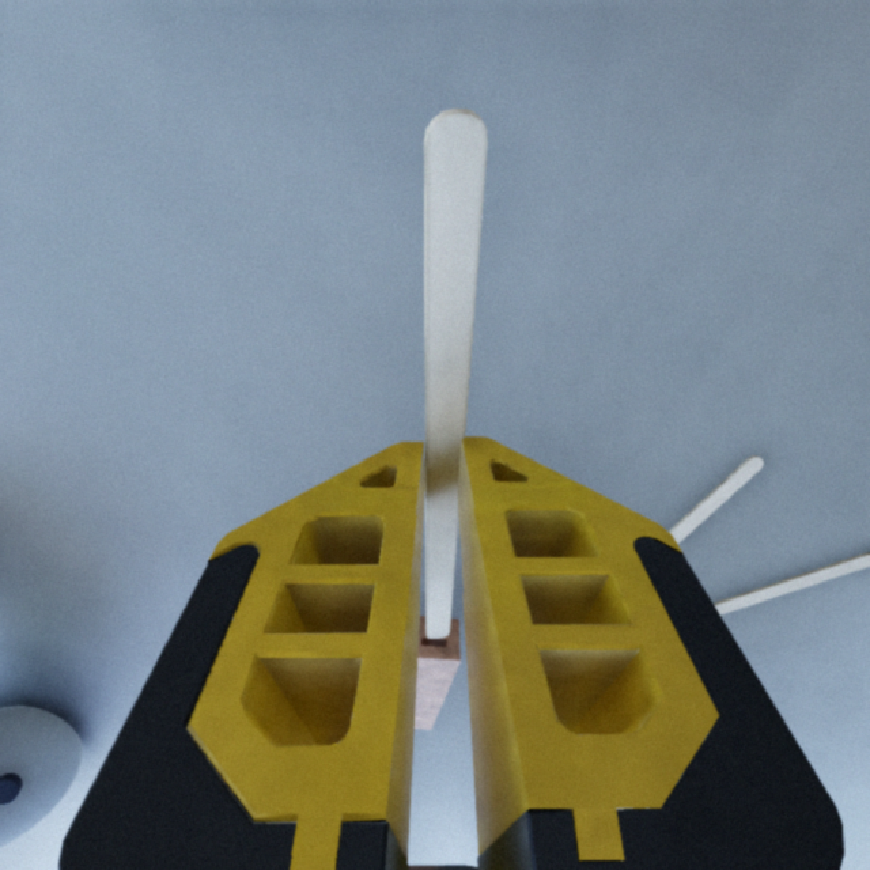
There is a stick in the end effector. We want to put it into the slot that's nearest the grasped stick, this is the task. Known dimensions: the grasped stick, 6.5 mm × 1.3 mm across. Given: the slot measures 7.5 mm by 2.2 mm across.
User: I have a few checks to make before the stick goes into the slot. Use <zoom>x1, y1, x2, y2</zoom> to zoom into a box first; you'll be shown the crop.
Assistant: <zoom>350, 560, 490, 700</zoom>
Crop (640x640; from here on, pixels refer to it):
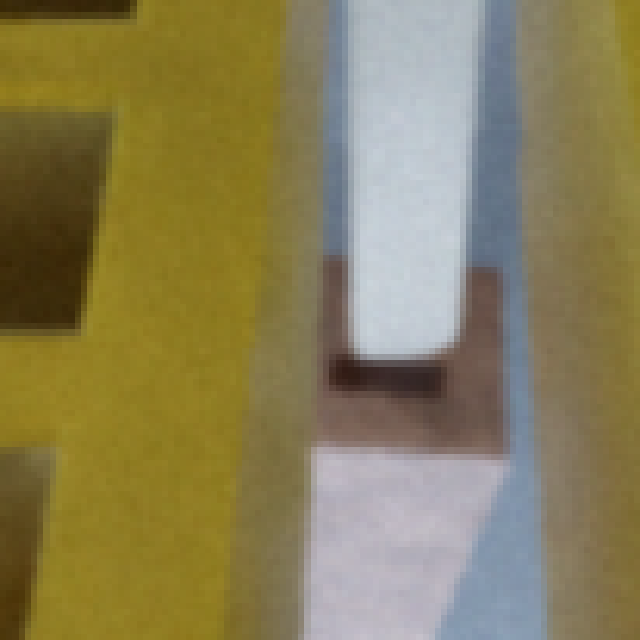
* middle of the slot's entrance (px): (389, 376)
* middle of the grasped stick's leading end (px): (404, 350)
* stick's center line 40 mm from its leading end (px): (415, 55)
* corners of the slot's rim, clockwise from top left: (330, 355), (448, 364), (448, 398), (329, 390)
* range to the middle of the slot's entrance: 18.2 cm
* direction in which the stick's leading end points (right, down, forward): [-0.01, 0.63, 0.78]
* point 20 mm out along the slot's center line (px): (444, 216)
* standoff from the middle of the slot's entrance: 4 mm
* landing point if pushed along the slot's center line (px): (393, 382)
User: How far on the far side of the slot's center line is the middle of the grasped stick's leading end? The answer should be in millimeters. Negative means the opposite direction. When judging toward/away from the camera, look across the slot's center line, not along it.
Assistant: 0
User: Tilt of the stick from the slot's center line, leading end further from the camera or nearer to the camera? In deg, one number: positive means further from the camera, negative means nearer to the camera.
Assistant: 8.5
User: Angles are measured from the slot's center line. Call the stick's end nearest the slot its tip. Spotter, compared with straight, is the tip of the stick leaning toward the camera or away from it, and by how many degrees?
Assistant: Away from the camera, 8.5°
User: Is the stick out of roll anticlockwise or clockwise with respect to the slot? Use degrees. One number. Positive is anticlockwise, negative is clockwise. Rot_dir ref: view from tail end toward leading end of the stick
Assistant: 9.4
